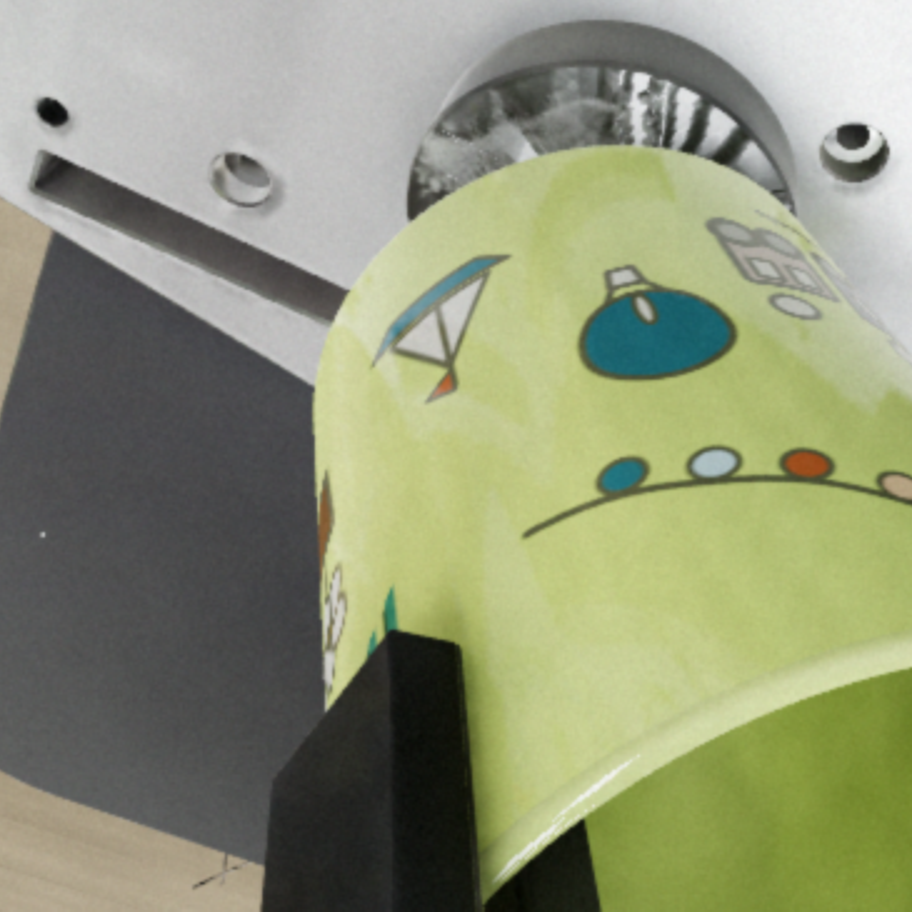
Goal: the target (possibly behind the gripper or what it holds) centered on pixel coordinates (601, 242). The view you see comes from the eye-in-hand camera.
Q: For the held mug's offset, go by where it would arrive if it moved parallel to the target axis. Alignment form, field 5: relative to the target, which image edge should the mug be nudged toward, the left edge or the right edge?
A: Left edge
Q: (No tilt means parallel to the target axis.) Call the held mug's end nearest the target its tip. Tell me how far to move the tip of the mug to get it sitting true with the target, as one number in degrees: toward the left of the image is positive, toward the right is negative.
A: -21°
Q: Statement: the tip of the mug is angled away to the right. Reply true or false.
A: false
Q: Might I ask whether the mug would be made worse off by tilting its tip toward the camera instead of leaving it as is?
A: No
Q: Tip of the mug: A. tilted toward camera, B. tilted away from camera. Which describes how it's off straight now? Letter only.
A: B
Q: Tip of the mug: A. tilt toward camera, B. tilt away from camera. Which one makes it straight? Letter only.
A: A
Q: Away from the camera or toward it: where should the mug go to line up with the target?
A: Toward it
